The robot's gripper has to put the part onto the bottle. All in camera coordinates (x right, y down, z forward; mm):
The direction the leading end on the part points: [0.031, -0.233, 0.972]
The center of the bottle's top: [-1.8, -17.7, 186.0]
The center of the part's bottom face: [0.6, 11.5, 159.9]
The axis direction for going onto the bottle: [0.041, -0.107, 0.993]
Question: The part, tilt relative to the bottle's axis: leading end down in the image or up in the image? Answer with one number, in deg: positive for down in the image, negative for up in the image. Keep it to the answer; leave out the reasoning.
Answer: -7
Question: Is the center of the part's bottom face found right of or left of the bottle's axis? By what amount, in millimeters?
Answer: 3.6 mm right
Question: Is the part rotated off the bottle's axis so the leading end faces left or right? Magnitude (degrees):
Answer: 1° left
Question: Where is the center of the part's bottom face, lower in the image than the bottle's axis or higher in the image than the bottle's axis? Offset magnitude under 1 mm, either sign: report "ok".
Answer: Lower
